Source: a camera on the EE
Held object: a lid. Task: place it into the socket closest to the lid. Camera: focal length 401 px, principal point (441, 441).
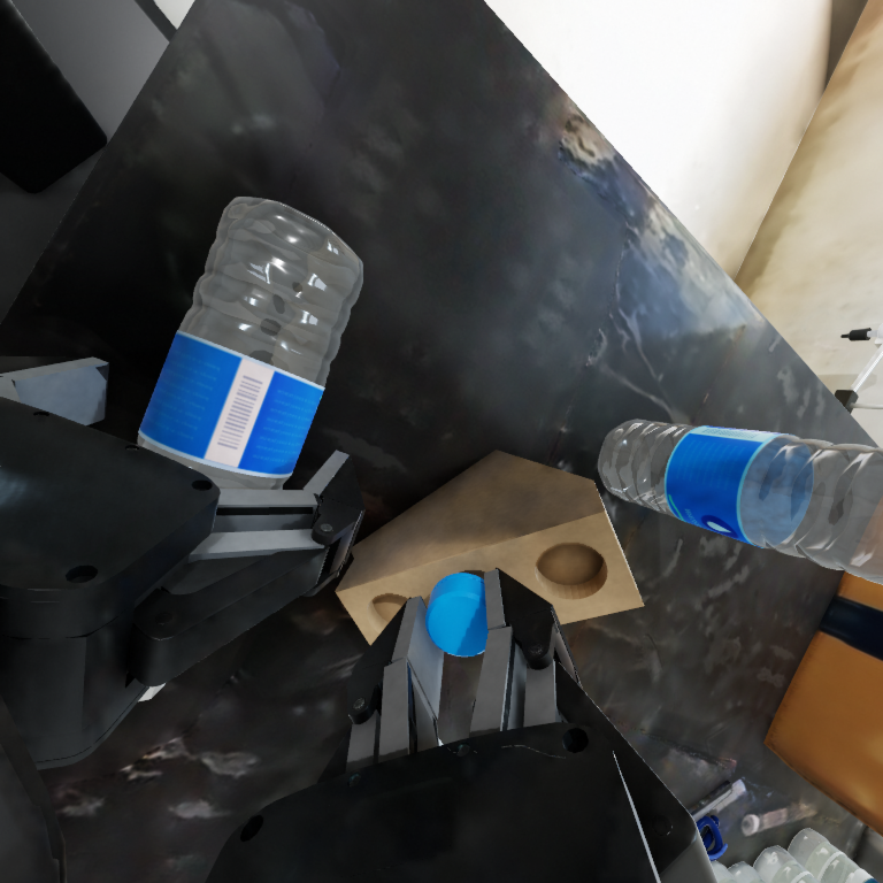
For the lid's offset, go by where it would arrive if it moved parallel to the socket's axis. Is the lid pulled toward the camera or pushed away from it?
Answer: pulled

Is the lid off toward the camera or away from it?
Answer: toward

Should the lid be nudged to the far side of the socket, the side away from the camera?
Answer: Yes

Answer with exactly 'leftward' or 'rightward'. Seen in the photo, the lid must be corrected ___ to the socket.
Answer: rightward

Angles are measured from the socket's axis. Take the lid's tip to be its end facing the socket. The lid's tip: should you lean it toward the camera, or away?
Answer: toward

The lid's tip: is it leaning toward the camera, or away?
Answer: away

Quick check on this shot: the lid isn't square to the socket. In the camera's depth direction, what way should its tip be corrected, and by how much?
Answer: Toward the camera, 10°

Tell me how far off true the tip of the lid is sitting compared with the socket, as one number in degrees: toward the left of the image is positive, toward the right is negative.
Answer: 2°

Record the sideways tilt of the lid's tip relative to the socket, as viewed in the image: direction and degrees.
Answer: Left, 2°
